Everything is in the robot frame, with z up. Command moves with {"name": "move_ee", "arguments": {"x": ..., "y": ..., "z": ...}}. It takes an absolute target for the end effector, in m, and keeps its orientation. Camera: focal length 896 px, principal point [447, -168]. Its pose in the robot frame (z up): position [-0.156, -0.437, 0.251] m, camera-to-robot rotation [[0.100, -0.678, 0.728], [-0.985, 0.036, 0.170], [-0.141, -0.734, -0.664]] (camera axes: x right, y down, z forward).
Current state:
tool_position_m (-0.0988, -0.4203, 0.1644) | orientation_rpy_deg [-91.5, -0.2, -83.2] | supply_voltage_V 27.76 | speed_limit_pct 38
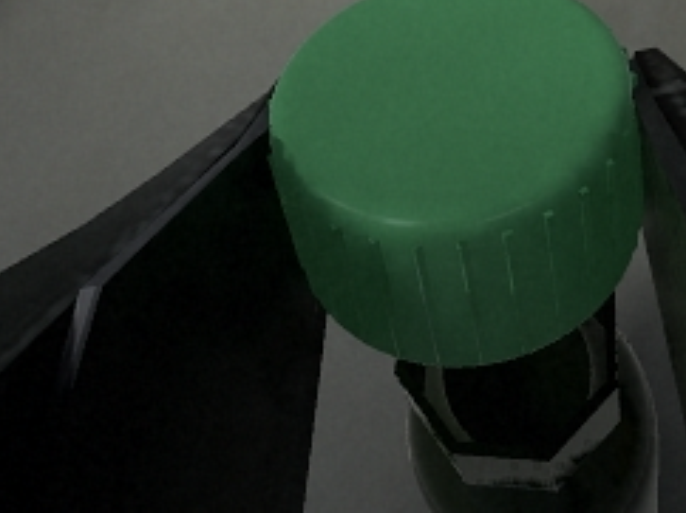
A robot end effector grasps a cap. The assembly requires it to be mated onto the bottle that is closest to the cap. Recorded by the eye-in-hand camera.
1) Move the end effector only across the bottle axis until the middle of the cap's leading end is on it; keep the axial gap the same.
{"name": "move_ee", "arguments": {"x": -0.0988, "y": -0.4207, "z": 0.1644}}
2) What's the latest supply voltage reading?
27.76 V
